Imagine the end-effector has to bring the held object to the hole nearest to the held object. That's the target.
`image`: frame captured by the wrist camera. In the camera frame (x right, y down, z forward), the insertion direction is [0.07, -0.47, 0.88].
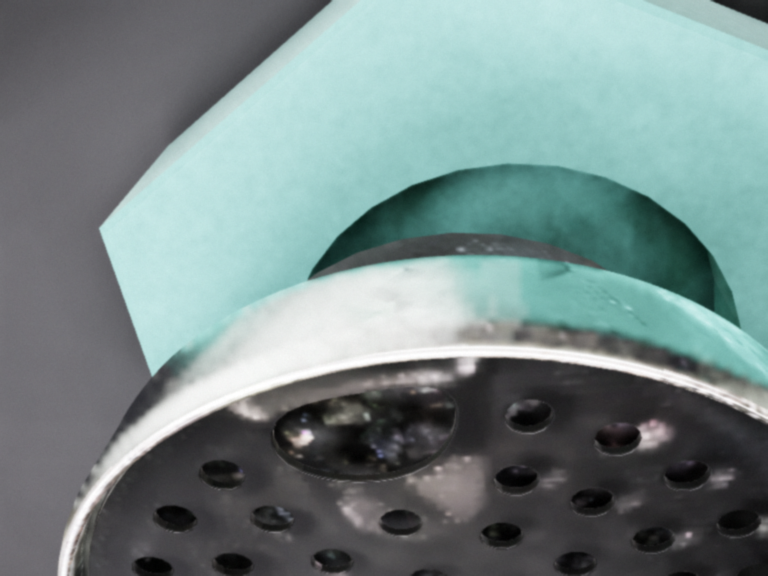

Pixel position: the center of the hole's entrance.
(510, 372)
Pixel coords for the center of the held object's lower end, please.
(460, 409)
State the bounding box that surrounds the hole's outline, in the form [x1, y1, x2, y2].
[289, 163, 741, 537]
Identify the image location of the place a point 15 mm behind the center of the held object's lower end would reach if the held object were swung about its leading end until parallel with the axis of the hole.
(460, 478)
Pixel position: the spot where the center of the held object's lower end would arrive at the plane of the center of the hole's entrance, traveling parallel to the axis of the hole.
(459, 376)
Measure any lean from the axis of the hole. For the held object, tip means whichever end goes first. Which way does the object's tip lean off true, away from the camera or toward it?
Toward
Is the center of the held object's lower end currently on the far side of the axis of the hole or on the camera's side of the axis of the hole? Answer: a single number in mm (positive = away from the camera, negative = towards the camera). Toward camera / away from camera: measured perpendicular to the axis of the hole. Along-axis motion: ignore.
0
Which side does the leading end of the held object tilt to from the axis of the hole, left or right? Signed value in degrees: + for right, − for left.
0
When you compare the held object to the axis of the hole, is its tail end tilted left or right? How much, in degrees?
0°
